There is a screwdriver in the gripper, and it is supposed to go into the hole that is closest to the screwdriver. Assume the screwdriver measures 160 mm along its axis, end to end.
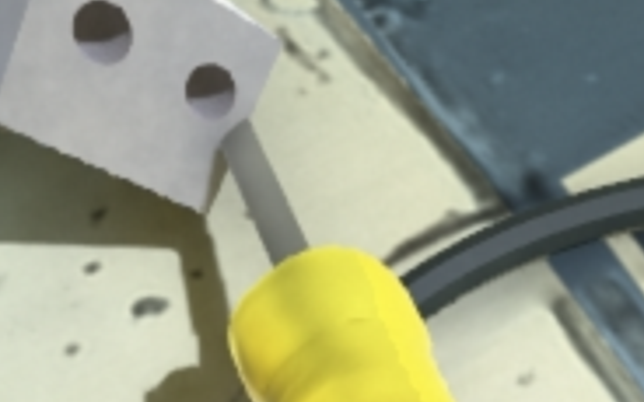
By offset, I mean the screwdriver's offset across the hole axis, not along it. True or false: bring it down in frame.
False
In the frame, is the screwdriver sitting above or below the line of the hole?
Below
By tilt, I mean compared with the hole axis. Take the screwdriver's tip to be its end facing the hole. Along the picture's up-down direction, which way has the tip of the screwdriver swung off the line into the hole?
Upward
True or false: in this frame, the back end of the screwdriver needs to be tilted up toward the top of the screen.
True
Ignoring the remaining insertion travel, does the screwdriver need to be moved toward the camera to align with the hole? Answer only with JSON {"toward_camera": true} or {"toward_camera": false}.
{"toward_camera": true}
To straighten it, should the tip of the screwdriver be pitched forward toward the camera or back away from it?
The tip should be pitched forward toward the camera.
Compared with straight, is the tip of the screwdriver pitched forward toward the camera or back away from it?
The tip is pitched back away from the camera.
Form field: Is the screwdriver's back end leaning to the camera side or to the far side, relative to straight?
The back end leans 3° to the camera side.
